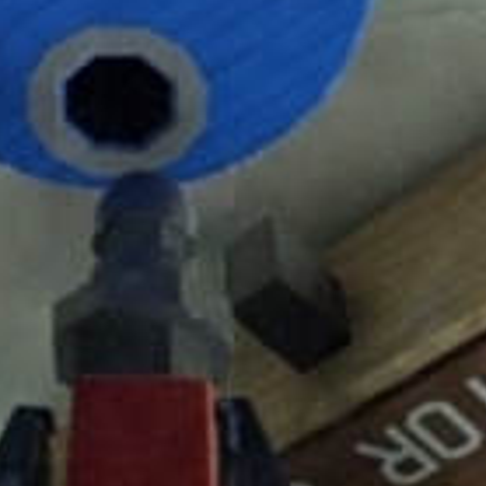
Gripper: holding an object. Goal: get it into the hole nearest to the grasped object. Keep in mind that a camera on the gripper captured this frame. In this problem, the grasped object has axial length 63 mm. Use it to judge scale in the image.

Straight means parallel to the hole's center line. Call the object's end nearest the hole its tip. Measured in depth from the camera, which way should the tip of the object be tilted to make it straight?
Away from the camera
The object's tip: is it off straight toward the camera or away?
Toward, by 10°.
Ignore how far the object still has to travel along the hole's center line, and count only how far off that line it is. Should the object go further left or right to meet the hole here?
left
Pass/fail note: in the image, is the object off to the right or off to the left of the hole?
Off to the right
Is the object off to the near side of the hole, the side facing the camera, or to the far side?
far
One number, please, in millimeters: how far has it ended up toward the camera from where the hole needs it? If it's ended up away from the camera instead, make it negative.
-5.6 mm
